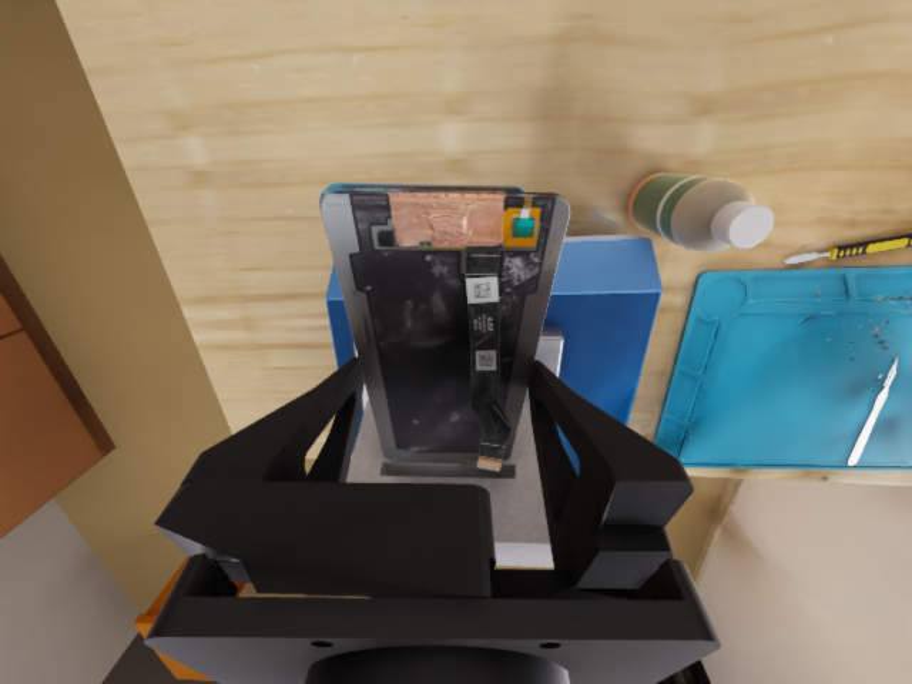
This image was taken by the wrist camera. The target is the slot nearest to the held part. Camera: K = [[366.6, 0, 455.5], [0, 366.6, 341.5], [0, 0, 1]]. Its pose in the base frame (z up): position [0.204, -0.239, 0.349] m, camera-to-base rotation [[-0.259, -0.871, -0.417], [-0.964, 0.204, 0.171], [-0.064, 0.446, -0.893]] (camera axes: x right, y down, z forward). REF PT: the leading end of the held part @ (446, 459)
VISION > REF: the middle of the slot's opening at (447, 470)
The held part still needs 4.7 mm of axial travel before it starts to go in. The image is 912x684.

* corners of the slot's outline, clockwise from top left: (382, 462), (515, 464), (516, 478), (379, 475)
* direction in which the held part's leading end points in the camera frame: [-0.02, 0.71, 0.70]
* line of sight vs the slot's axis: 26°
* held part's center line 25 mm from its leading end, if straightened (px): (443, 436)
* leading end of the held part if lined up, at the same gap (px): (446, 466)
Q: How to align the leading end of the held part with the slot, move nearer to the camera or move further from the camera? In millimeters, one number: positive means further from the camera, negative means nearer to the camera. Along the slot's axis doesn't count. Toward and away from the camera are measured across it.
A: -4.7
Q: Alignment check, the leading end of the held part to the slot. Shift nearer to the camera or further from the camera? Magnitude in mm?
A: 4.7 mm nearer
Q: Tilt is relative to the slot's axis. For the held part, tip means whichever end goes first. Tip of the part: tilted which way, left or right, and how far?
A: 4° to the left
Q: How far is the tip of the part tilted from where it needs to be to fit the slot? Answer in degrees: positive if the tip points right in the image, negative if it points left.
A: -4°
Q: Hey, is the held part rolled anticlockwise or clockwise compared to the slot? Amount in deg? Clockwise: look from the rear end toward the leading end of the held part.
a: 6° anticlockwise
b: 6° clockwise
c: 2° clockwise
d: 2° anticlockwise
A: d
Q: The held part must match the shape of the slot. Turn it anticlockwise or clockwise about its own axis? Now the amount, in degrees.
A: 2° clockwise
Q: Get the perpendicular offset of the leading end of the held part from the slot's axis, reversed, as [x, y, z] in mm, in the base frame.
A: [-1.5, -0.1, 4.4]
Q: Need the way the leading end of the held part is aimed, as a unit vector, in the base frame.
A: [-0.91, 0.28, -0.31]
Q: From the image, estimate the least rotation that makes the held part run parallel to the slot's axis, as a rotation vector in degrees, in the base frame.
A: [-1, 0, 4]
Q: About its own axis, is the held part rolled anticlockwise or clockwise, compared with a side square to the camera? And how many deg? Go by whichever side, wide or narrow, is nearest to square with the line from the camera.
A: 1° clockwise
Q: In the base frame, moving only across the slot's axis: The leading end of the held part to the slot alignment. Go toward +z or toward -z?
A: +z
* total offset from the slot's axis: 4.7 mm
